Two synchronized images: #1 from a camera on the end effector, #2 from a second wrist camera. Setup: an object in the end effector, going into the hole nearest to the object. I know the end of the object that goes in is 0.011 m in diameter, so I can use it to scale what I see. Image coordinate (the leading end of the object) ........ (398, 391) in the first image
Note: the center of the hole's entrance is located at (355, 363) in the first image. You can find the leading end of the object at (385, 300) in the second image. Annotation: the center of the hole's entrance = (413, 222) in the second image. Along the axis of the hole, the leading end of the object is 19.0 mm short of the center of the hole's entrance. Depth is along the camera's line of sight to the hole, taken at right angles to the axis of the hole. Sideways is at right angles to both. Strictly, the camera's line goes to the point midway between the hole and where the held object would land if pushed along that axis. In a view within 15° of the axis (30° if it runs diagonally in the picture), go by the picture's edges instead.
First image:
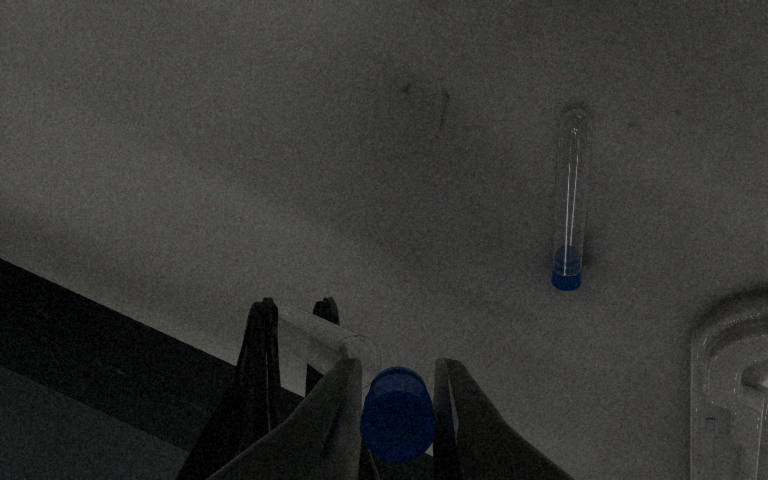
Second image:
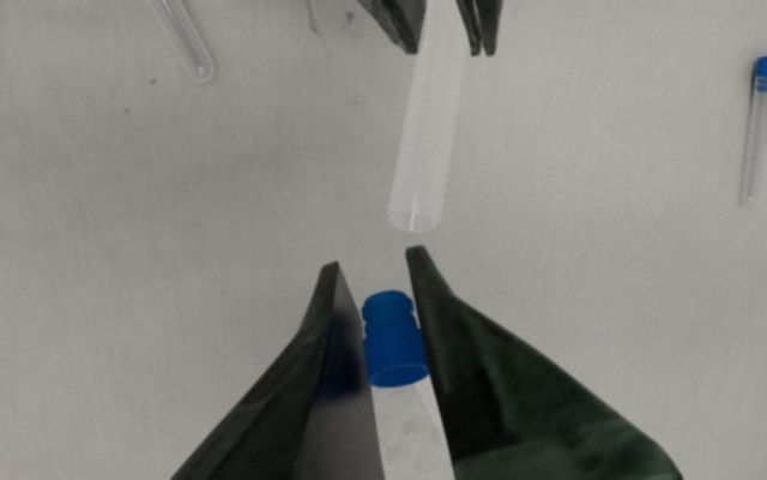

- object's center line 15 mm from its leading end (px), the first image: (398, 423)
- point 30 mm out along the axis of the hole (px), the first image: (407, 394)
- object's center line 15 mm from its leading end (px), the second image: (398, 368)
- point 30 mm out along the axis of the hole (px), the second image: (390, 356)
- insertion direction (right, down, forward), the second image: [0.17, -0.93, 0.32]
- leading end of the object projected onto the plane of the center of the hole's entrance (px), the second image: (400, 217)
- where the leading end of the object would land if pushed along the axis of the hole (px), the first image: (366, 372)

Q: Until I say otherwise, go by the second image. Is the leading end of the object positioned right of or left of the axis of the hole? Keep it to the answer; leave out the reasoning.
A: left

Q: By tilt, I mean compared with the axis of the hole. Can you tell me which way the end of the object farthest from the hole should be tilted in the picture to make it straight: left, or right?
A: Left

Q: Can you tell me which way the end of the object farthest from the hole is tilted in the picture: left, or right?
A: Right

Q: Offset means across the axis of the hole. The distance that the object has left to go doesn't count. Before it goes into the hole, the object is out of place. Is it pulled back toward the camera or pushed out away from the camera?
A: Pulled back

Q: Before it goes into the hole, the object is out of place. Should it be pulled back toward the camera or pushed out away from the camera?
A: Pushed out

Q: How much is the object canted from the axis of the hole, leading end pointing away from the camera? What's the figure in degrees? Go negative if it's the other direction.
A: 13.3

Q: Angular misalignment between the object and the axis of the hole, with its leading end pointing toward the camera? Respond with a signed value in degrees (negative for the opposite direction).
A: -13.3

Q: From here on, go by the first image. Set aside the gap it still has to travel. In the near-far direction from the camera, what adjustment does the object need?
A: Move it nearer the camera.

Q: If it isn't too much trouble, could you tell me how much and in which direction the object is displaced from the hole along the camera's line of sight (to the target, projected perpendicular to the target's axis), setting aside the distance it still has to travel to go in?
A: 3 mm away from the camera
